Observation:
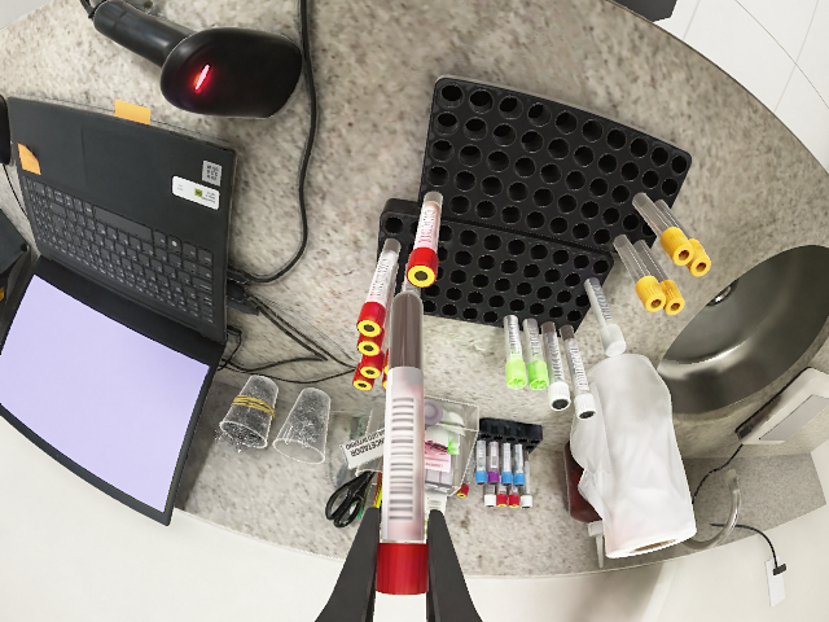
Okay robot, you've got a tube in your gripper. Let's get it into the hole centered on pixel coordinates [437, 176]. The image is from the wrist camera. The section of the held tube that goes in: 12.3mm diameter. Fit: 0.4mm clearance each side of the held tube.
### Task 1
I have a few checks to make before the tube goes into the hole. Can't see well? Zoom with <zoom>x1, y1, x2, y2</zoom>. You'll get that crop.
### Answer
<zoom>240, 110, 570, 440</zoom>
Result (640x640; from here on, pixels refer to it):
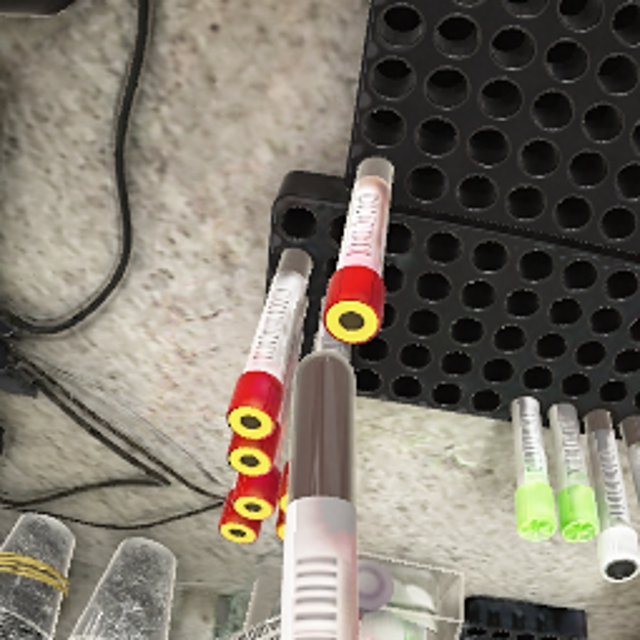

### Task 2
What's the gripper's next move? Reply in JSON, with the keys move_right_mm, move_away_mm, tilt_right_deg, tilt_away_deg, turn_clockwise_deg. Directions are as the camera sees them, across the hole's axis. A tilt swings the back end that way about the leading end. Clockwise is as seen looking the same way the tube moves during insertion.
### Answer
{"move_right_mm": 5.0, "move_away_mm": -5.1, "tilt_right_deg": -7, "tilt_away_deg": -10, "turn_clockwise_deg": 0}

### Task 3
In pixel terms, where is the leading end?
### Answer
(324, 356)

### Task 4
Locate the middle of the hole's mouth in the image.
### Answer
(384, 128)

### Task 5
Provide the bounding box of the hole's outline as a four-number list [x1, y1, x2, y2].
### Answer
[364, 110, 403, 146]

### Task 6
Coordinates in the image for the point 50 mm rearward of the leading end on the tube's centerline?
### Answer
(319, 590)

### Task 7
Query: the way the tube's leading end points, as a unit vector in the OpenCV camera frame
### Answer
[0.01, -0.81, 0.59]

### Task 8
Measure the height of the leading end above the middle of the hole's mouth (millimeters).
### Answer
114.3 mm

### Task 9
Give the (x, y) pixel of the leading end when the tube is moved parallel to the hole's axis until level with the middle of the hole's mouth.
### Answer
(367, 139)

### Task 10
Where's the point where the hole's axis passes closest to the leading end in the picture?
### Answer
(352, 341)

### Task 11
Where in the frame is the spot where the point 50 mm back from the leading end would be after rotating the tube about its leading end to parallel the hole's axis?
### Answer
(285, 564)

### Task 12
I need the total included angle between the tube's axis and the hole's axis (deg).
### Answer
12°
